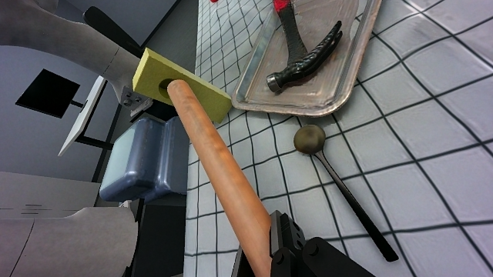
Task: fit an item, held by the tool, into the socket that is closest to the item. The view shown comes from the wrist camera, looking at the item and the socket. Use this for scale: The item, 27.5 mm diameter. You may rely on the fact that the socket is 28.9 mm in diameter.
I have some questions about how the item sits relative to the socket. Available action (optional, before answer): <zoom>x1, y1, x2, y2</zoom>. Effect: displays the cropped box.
<zoom>110, 40, 210, 140</zoom>
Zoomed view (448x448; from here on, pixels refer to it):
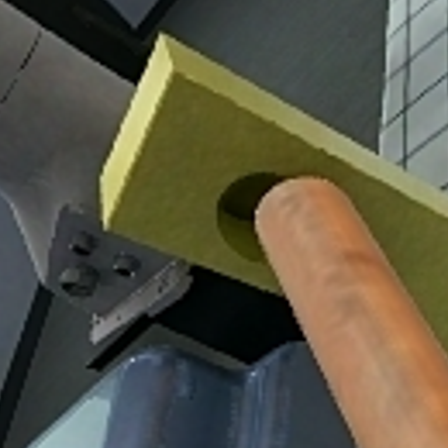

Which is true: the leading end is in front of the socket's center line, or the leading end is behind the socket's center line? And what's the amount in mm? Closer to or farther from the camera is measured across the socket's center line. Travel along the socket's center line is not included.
In front, 5 mm

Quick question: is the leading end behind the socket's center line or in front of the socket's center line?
In front

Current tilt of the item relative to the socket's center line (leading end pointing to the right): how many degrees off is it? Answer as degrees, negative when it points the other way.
-1

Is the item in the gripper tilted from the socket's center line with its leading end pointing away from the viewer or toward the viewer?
Toward

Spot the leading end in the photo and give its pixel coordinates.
[305, 219]

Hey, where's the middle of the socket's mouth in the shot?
[269, 220]

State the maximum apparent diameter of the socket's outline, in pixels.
104 px

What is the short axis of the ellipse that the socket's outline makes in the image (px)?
90 px

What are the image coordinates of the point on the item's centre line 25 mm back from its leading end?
[332, 269]

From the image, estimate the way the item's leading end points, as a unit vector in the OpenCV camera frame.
[-0.51, -0.69, 0.51]

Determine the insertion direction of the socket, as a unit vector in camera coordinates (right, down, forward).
[-0.48, -0.59, 0.66]

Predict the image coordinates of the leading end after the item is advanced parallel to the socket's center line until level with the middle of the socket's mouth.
[293, 195]

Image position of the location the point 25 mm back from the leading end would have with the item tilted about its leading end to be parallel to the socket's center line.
[324, 256]

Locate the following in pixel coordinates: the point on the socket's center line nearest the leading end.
[280, 245]
